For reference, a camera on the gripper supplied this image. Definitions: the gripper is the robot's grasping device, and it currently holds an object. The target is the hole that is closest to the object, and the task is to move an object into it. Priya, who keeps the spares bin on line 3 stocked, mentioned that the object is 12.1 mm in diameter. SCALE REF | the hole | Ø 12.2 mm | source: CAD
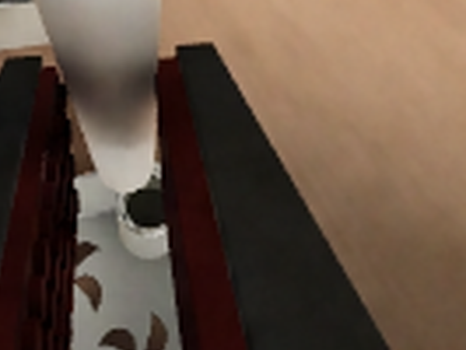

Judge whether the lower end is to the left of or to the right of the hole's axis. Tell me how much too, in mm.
Left, 5.3 mm
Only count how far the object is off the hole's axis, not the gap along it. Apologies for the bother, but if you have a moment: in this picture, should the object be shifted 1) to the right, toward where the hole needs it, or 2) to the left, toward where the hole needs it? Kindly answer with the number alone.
1
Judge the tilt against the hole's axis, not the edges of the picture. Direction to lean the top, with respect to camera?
Away from the camera.
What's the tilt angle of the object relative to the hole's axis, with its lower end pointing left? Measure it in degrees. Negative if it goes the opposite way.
-1
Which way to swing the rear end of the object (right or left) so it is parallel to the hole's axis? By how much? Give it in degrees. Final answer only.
Right, 1 deg
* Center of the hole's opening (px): x=148, y=201
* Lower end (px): x=124, y=162
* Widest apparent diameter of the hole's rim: 52 px
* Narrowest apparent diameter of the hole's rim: 49 px
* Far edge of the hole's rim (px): x=148, y=175
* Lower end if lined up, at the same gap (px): x=149, y=158
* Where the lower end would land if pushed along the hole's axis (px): x=127, y=204
